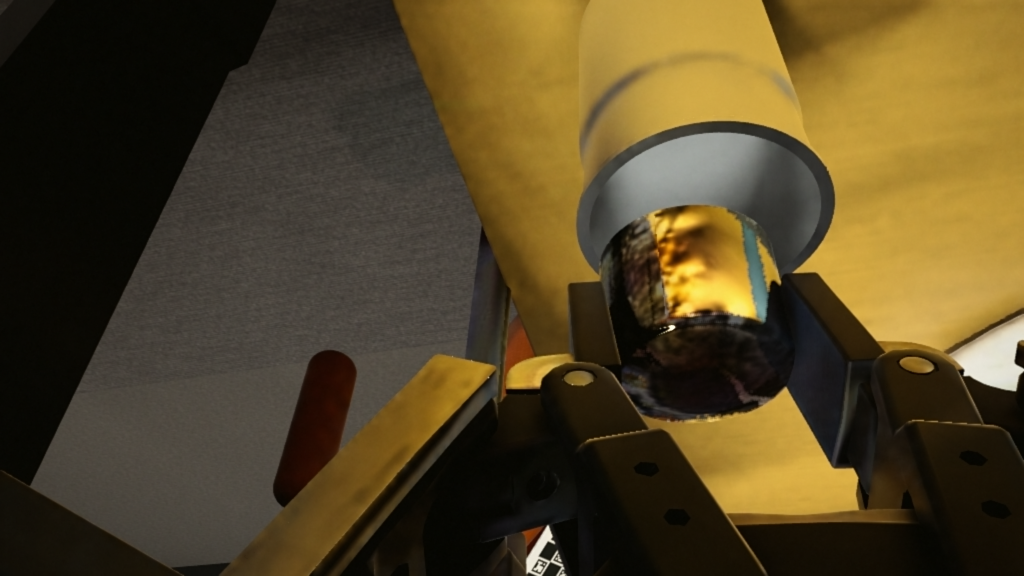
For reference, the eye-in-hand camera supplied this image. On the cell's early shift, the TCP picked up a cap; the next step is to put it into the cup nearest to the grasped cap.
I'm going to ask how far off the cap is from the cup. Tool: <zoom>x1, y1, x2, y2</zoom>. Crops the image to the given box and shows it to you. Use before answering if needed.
<zoom>360, 0, 880, 520</zoom>
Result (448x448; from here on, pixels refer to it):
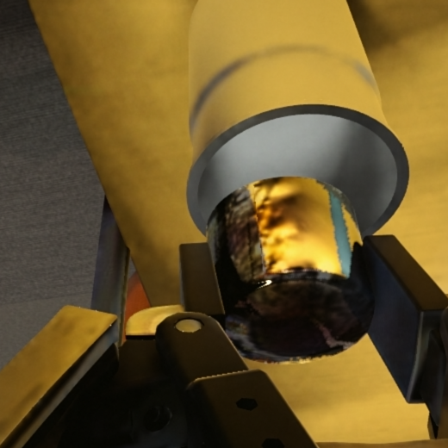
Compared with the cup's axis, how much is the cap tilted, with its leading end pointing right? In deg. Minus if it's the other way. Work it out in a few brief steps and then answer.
Leading end at (279, 226)
30 mm back along its center line: (292, 324)
If it were straight, that would be at (293, 322)
The difference has a component of 1.4 px left
At about 4.48 px/mm, that's 1.4 / 4.48 = 0.3 mm
Its tail end leans asin(0.3 / 30) = 1° that way, so its leading end points right
=> 1
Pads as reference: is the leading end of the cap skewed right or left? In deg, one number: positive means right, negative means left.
2
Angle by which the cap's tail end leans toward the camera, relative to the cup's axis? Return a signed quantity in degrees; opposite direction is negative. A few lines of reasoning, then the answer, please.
If it were straight, the cap would be seen about 47° from end-on
It's seen about 49° from end-on
Its tail end leans 49 - 47 = 2° away from the camera, so its leading end points toward the camera
=> -2
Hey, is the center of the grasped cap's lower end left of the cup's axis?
Yes
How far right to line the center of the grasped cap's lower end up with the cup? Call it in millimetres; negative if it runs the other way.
5.3
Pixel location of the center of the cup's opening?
(294, 190)
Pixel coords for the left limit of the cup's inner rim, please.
(198, 206)
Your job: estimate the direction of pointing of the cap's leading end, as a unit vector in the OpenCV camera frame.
[0.04, -0.76, 0.65]
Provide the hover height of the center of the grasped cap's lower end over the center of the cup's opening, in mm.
12.4
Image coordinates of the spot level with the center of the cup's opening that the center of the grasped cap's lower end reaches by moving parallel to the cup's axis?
(274, 193)
